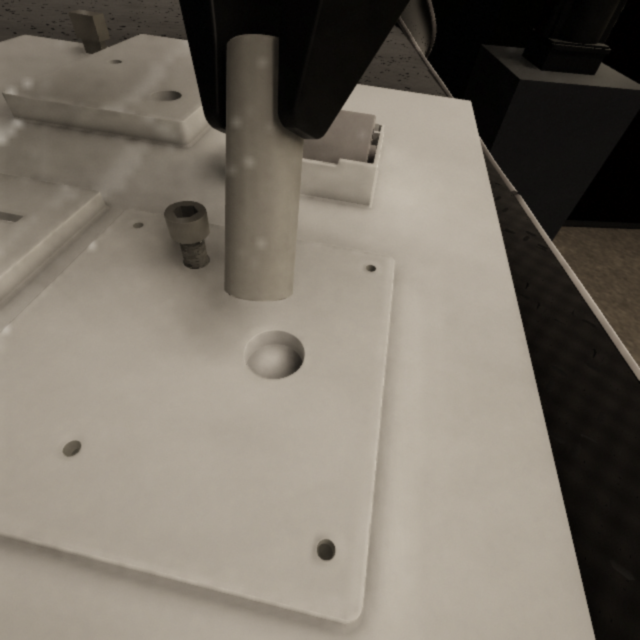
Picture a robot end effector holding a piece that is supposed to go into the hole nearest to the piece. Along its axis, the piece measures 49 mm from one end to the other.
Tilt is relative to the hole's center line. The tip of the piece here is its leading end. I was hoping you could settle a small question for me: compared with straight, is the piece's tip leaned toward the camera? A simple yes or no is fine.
Yes
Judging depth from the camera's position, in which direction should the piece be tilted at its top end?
Toward the camera's position
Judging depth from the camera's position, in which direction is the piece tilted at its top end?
Away from the camera's position
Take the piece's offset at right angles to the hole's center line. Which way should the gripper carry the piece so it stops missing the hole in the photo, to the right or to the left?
It should carry it to the right.
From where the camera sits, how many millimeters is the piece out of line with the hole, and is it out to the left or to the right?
3.2 mm, to the left
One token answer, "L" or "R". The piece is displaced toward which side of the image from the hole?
L
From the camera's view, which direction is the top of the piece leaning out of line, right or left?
Right
